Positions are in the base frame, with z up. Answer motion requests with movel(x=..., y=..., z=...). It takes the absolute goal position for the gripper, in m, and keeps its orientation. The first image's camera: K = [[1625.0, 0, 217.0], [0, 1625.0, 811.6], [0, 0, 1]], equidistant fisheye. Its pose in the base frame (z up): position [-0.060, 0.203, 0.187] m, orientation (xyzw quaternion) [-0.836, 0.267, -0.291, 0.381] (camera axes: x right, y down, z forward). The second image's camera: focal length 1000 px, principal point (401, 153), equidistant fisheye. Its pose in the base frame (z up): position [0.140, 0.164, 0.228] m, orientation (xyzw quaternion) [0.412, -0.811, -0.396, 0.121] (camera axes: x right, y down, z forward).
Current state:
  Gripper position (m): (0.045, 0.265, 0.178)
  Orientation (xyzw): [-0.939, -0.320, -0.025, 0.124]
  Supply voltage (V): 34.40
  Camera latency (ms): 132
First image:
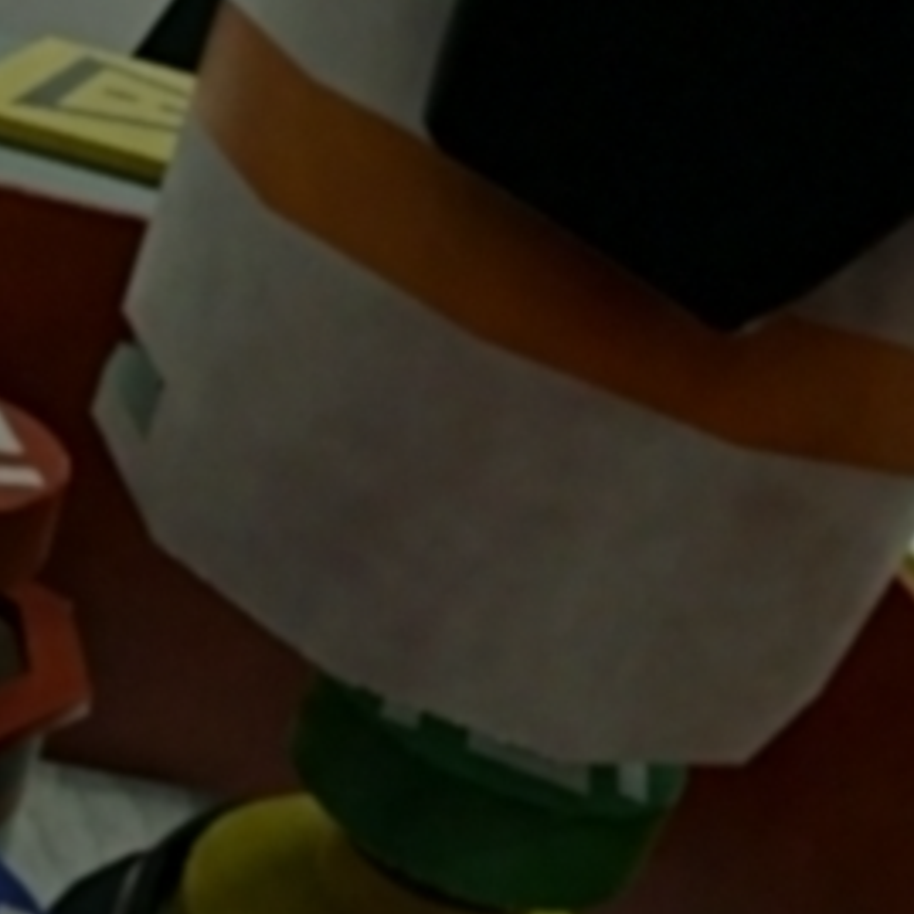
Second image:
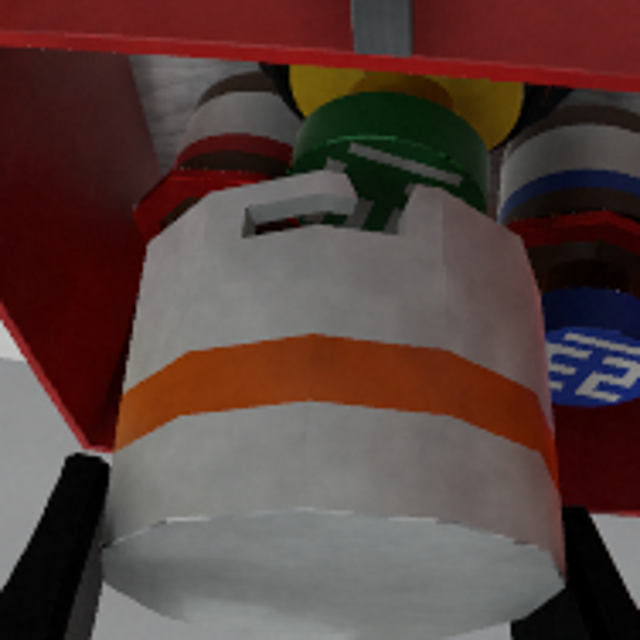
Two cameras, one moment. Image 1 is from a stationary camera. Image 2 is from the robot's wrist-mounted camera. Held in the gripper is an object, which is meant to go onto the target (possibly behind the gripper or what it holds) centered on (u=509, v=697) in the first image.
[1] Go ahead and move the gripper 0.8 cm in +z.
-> movel(x=0.045, y=0.265, z=0.186)
